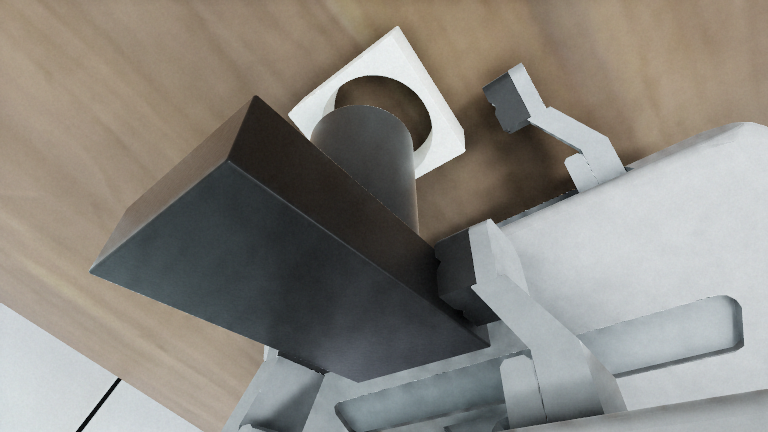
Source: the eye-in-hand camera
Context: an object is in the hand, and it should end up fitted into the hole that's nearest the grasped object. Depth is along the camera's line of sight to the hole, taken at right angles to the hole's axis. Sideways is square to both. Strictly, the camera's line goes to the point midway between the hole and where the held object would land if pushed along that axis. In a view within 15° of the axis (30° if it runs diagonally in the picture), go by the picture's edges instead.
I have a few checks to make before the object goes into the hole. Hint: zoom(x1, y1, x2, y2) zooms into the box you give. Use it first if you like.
zoom(90, 0, 470, 380)
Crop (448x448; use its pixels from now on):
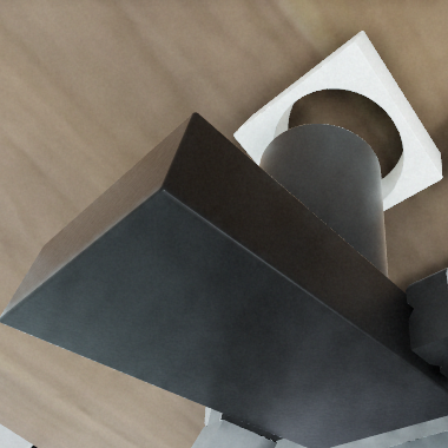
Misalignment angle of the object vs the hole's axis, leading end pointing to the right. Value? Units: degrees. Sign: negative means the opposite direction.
-12
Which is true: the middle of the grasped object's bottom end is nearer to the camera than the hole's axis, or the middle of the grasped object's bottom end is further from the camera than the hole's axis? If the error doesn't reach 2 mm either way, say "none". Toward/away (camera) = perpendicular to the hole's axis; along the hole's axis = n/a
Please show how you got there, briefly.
Leading end at (320, 175), hole at (337, 156)
Gap along the axis ≈ 9.3 mm
Pushed straight in, it lands at (326, 163)
Its miss has a component of 10.6 px further from the camera
Scale that way ≈ 2.95 px/mm
Offset = 10.6 / 2.95 = 3.6 mm
Answer: Further
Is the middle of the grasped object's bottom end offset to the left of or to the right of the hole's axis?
Left
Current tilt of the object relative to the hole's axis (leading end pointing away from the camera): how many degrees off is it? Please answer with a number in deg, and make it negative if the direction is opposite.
-10
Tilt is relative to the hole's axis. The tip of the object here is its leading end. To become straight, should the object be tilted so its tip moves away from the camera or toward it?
It should be tilted so its tip moves away from the camera.
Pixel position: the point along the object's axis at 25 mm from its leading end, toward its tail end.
(316, 236)
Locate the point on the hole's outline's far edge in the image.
(314, 208)
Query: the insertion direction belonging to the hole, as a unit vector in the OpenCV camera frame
[0.14, -0.56, 0.81]
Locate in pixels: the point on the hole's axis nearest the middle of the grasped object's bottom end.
(332, 168)
